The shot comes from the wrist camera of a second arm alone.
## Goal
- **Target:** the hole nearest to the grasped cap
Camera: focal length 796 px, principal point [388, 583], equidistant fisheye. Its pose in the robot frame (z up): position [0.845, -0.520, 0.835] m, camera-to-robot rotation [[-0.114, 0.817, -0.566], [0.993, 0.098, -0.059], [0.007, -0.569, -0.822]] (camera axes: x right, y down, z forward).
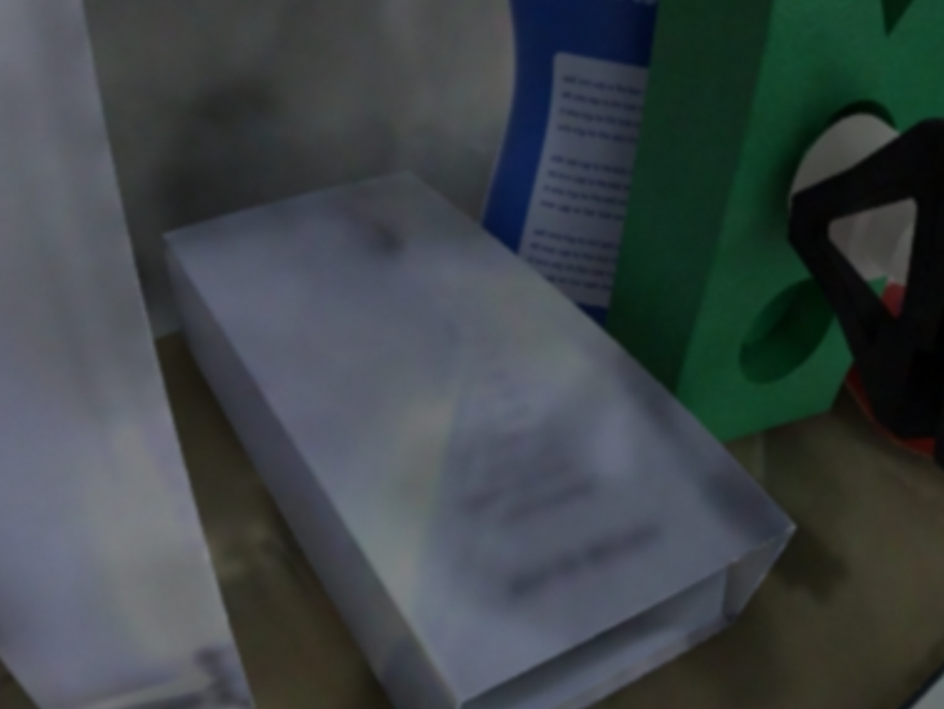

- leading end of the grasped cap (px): [842, 183]
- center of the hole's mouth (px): [847, 168]
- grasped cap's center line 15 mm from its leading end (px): [877, 210]
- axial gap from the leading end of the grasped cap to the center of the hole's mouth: 0.0067 m
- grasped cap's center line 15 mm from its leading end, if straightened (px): [877, 210]
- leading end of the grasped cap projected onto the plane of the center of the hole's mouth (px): [827, 172]
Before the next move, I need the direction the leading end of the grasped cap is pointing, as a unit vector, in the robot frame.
[-0.89, -0.45, 0.00]
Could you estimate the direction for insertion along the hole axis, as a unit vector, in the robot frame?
[-0.89, -0.46, 0.00]
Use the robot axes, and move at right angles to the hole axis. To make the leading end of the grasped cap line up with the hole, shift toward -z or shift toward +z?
+z
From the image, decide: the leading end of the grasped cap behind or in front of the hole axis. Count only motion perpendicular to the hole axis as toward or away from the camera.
in front
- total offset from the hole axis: 0.0091 m
